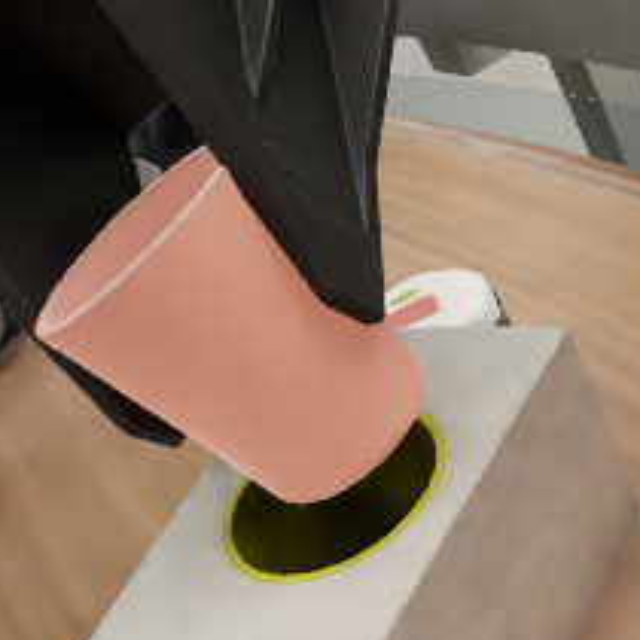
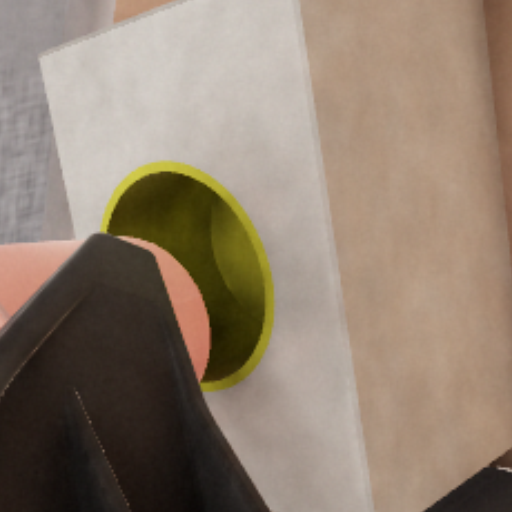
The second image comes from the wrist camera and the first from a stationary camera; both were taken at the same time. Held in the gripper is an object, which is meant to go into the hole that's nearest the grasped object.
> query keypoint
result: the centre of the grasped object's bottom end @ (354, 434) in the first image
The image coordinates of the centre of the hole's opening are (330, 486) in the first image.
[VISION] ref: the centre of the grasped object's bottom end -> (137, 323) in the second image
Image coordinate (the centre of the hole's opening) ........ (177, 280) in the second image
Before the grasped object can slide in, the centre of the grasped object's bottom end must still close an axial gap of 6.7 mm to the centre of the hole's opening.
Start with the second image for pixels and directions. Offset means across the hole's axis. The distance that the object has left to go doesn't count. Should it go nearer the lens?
Yes
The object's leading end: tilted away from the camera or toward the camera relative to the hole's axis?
away
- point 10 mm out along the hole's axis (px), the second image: (137, 294)
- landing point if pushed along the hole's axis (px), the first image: (371, 461)
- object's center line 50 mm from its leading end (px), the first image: (141, 234)
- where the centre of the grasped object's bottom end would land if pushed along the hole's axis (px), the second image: (163, 313)
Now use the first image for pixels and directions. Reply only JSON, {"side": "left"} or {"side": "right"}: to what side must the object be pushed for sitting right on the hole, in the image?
{"side": "left"}
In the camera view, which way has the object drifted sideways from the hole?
To the right
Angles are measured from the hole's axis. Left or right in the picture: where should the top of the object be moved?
Right
